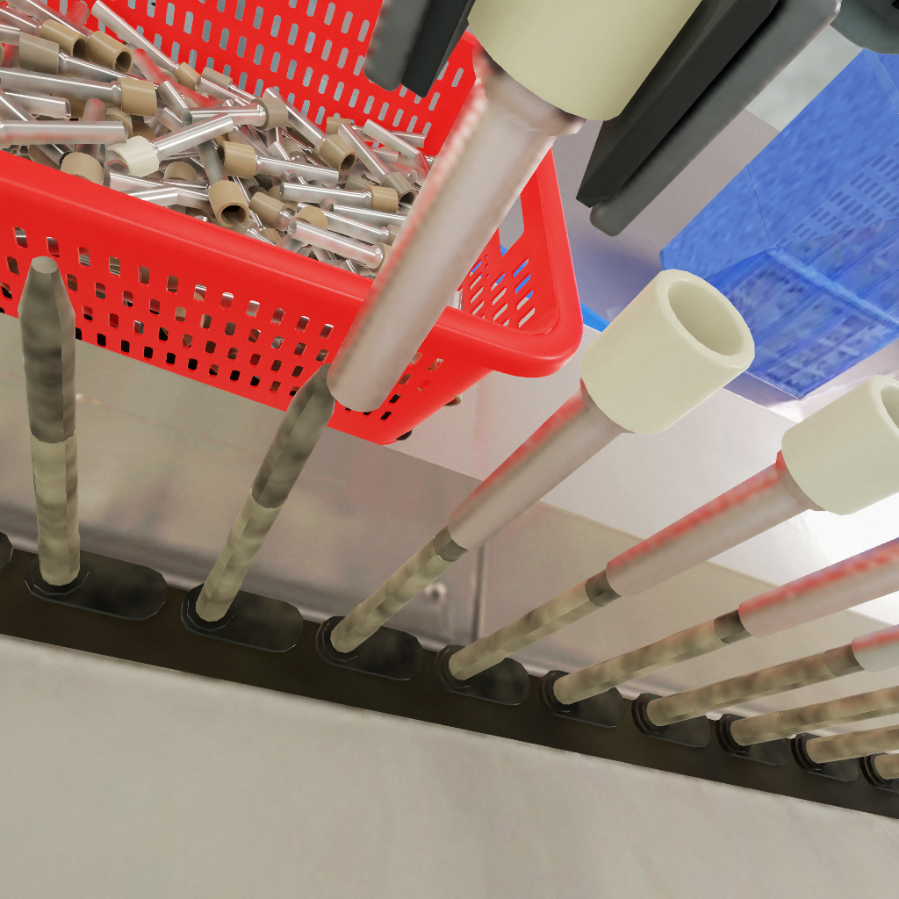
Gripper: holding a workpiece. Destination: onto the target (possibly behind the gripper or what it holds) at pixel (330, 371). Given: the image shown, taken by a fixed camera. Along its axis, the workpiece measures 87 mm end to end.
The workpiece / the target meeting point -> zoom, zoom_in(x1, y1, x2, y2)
zoom_in(300, 270, 450, 420)
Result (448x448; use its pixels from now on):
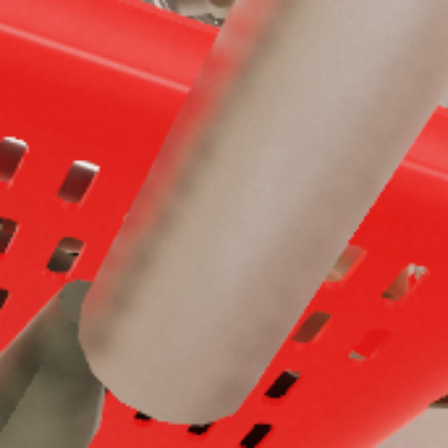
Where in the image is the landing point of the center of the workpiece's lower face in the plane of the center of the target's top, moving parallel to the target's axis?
(158, 364)
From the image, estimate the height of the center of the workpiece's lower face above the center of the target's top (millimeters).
2.0 mm
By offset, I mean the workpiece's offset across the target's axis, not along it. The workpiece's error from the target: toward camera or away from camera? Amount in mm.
Toward camera, 1.7 mm.
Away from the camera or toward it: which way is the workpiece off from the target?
toward
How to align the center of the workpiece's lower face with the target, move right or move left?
Left
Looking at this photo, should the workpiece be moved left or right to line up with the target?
It should be moved left.
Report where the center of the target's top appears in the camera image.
(88, 304)
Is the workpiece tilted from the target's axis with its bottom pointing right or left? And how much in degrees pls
0°
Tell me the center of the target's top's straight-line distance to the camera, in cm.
12.7 cm
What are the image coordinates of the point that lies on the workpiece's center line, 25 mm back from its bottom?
(321, 80)
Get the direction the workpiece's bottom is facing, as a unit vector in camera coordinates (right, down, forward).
[-0.44, 0.51, 0.74]
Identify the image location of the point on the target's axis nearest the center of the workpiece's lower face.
(98, 285)
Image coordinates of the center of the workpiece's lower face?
(168, 347)
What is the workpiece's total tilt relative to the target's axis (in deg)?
1°
